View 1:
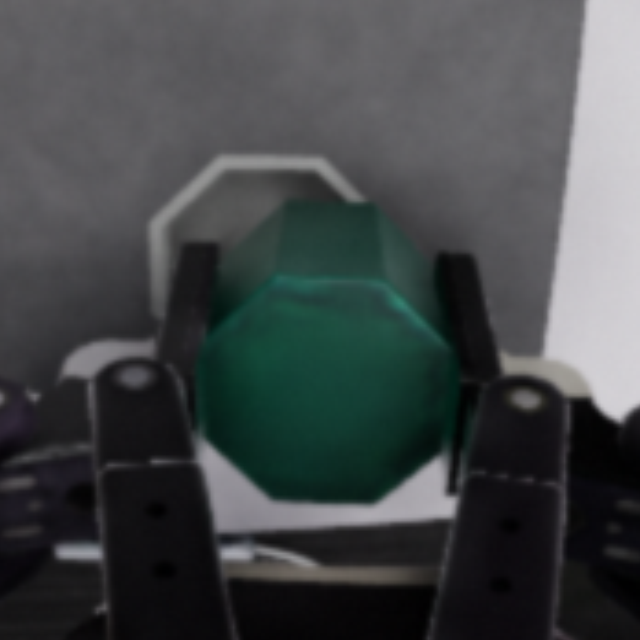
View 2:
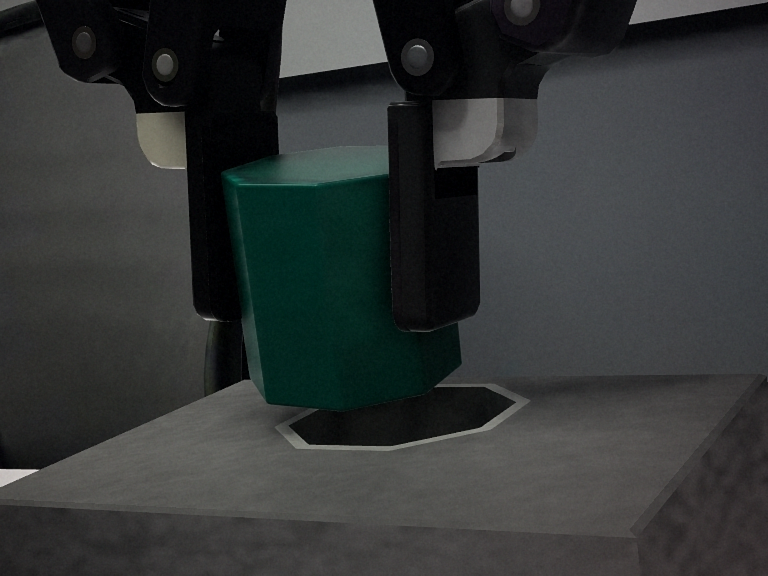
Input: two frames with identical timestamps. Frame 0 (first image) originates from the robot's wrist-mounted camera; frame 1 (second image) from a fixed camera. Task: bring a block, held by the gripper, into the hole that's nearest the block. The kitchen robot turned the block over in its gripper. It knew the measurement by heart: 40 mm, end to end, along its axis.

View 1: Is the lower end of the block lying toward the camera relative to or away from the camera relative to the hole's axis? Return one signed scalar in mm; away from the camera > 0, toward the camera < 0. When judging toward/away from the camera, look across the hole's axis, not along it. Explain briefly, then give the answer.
View 1: leading end at [326, 300], hole at [268, 269]
View 2: leading end at [355, 372], hole at [401, 414]
Let g be the gap along the axis, d the offset away from view 1's camera, and s the offset to the right in view 1
s ≈ 9.7 mm
In view 1 it looks 6.2 mm out along the axis: 0.44 g + 0.9 d - 0.05 s = 6.2
In view 2 it looks 8.7 mm out along the axis: 0.97 g + 0.22 d + 0.09 s = 8.7
Solving: g = 7.2 mm, d = 3.9 mm
Answer: 3.9
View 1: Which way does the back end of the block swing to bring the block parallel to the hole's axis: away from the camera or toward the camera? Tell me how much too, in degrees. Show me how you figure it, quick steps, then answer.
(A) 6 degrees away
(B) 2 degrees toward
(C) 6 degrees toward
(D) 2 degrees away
If it were straight, the block would be seen about 28° from end-on
It's seen about 22° from end-on
Its back end leans 28 - 22 = 6° toward the camera, so its leading end points away from the camera
Answer: A
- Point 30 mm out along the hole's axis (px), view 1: [274, 351]
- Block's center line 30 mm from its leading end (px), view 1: [324, 371]
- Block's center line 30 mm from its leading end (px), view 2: [338, 215]
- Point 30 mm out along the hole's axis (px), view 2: [380, 250]
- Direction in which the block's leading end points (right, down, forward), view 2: [0.10, 0.96, 0.27]
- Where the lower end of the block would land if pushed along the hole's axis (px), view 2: [360, 410]
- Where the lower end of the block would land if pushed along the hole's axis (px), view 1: [323, 282]
